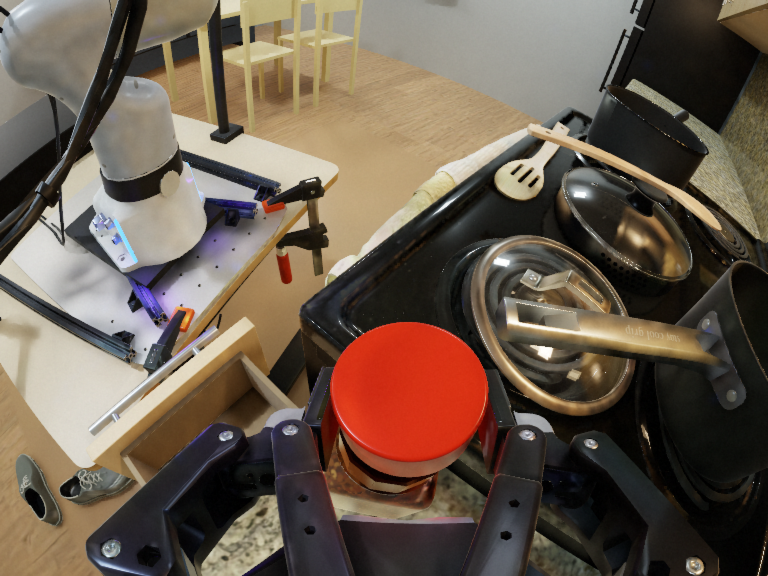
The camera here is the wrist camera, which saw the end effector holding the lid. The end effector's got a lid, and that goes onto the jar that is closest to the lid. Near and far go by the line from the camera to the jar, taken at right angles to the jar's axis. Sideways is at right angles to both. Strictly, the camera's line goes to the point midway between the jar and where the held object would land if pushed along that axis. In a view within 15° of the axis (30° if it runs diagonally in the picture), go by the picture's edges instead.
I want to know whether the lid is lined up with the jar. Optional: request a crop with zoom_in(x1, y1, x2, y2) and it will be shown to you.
zoom_in(310, 330, 530, 550)
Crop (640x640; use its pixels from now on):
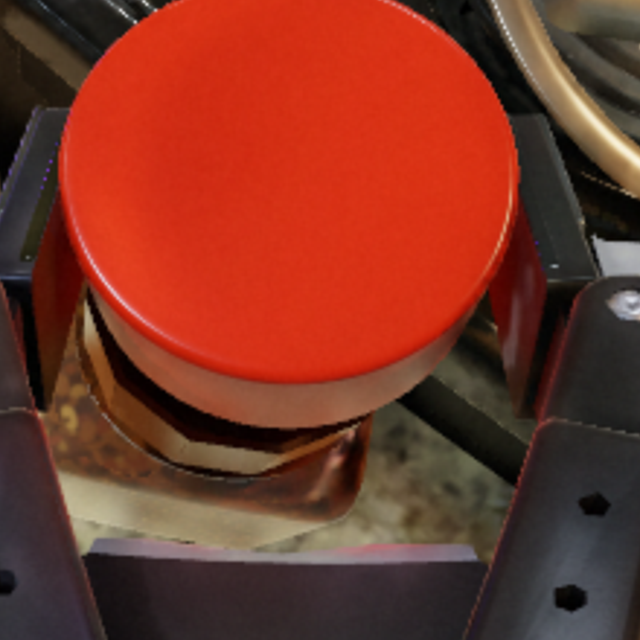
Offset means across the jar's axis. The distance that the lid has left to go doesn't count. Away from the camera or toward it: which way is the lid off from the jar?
away
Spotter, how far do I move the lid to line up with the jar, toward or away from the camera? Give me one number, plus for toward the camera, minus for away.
+5.5 mm
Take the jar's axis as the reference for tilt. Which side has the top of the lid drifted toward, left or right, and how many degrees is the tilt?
Left, 9°
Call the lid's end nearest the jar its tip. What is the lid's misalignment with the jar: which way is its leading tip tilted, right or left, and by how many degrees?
Right, 9 degrees
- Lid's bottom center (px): [285, 243]
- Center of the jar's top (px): [258, 287]
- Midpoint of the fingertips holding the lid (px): [288, 162]
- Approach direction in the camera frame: [-0.12, 0.61, 0.78]
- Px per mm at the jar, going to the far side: 6.5
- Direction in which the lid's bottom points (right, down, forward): [0.04, 0.63, 0.77]
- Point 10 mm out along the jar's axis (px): [270, 267]
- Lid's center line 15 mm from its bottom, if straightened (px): [306, 206]
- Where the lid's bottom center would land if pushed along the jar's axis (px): [277, 257]
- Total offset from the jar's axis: 5.5 mm
